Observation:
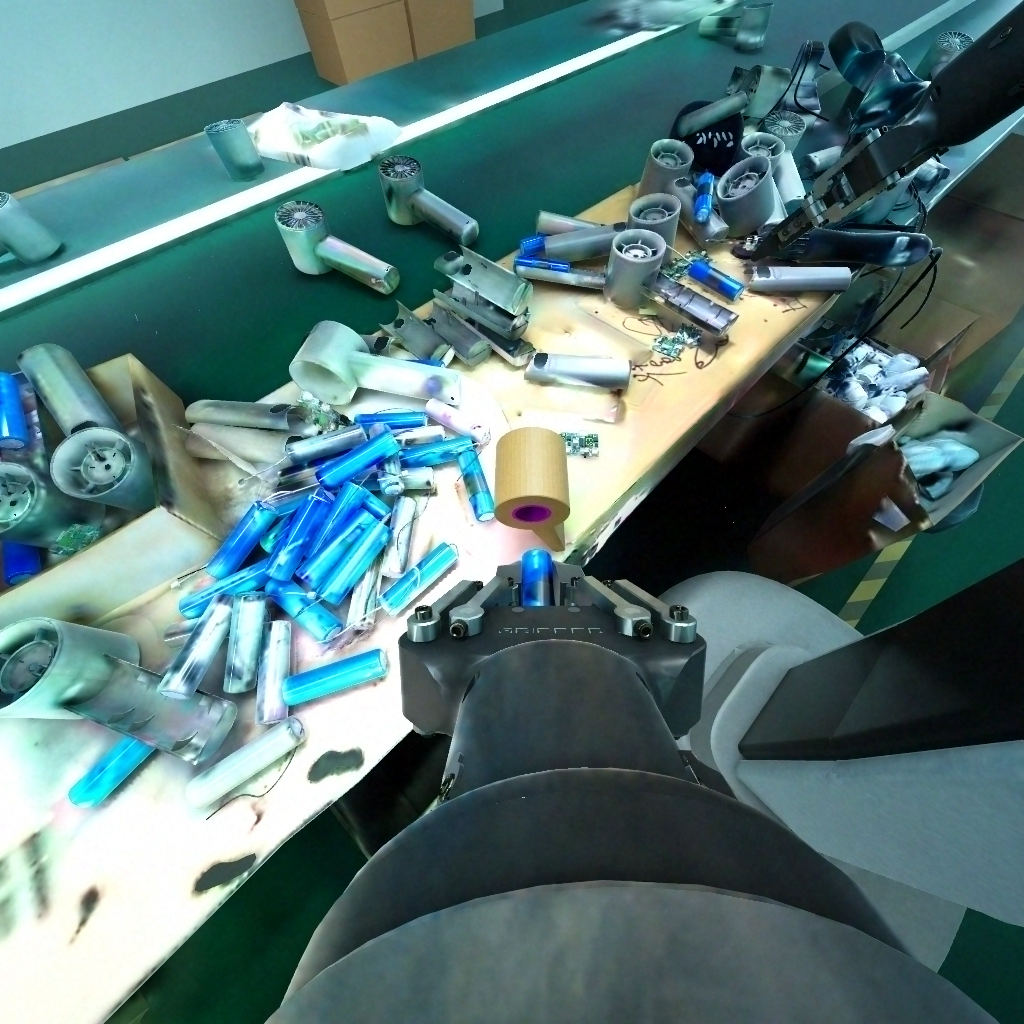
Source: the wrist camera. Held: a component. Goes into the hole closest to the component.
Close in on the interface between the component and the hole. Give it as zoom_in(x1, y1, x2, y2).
zoom_in(440, 450, 620, 630)
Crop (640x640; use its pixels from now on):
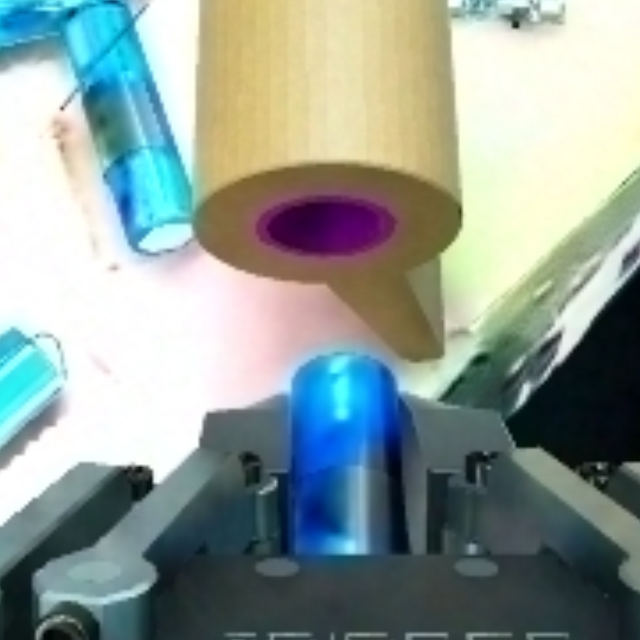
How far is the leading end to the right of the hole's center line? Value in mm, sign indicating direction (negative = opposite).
2.4
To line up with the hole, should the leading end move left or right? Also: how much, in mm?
left, 2.4 mm
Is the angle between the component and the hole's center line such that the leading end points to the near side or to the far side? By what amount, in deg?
far side, 15 degrees
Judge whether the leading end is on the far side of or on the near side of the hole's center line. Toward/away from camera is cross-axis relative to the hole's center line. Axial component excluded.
near side
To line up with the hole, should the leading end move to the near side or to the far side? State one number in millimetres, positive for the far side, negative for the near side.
3.3
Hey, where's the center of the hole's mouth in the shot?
(326, 228)
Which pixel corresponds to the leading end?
(343, 381)
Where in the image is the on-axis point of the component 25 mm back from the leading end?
(346, 514)
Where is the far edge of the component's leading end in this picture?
(343, 411)
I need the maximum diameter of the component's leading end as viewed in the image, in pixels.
107 px
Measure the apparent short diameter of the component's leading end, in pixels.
61 px
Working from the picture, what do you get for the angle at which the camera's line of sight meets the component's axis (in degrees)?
55 degrees
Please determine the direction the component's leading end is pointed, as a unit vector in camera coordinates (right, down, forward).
[0.02, -0.75, 0.66]
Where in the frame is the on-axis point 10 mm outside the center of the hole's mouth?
(327, 279)
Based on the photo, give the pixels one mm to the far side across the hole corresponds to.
2.5
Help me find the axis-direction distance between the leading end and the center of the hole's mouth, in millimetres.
30.3 mm
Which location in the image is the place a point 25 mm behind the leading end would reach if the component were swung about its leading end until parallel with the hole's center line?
(346, 529)
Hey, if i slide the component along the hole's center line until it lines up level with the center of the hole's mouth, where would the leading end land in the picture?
(340, 220)
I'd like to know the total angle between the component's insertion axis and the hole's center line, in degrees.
15 degrees
